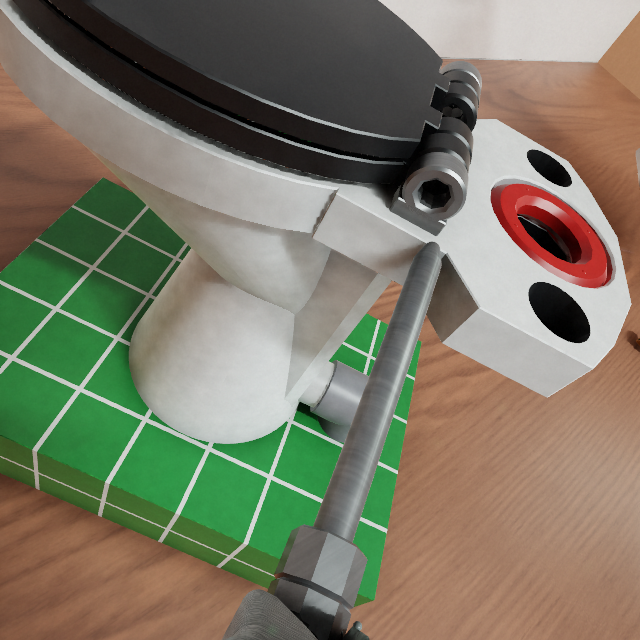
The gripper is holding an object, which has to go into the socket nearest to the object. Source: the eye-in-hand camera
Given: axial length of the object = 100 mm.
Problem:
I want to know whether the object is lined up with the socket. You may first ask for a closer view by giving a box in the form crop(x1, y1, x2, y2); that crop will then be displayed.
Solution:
crop(260, 40, 570, 350)
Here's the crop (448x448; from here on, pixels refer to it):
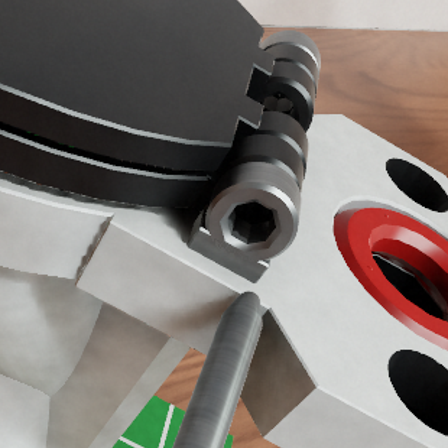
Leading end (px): (250, 295)
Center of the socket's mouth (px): (274, 116)
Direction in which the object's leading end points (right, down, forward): [0.35, -0.73, 0.58]

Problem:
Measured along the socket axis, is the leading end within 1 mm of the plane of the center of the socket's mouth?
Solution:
No
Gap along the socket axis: 38.3 mm
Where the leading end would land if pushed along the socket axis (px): (276, 169)
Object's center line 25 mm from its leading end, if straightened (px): (227, 414)

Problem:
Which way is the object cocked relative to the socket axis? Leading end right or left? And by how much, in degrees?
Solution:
Right, 5°

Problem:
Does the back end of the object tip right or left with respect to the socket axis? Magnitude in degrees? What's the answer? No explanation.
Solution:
Left, 5°

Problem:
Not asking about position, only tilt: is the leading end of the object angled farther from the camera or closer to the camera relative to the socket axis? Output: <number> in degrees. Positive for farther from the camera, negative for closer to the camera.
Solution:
-4

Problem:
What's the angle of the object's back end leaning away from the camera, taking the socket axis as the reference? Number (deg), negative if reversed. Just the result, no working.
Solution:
+4

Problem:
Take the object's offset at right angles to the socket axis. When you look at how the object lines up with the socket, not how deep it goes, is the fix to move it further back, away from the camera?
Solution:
No

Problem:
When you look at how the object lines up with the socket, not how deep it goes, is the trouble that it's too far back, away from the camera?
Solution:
Yes
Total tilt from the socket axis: 7°
